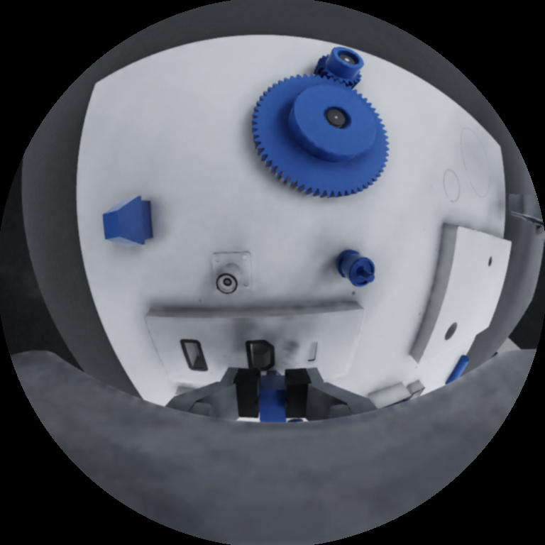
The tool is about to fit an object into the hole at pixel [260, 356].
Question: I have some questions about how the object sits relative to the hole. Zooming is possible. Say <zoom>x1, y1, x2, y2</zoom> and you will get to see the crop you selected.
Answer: <zoom>180, 300, 340, 460</zoom>
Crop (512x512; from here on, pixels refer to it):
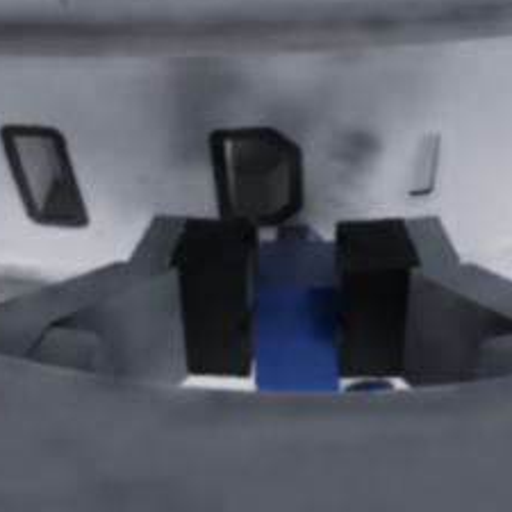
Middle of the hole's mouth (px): [258, 181]
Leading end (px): [301, 268]
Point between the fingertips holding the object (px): [297, 257]
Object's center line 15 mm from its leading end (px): [299, 309]
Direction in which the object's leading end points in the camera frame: [0.02, 0.12, 0.99]
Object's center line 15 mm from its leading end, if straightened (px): [308, 336]
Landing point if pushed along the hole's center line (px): [299, 251]
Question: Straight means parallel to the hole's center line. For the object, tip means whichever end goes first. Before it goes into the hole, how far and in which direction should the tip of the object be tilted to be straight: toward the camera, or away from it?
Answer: 25.1° toward the camera
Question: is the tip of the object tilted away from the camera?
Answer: yes
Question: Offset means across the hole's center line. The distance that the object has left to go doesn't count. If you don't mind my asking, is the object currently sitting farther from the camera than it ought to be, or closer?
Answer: farther
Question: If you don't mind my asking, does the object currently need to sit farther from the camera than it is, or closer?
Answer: closer
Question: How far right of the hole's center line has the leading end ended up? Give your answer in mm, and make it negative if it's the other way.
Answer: 6
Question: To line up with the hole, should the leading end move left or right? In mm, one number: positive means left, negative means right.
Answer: 6
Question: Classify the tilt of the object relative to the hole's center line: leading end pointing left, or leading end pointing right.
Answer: Right
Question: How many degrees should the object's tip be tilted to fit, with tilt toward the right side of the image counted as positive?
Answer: -4.3°
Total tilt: 25.5°
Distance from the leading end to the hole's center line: 20 mm
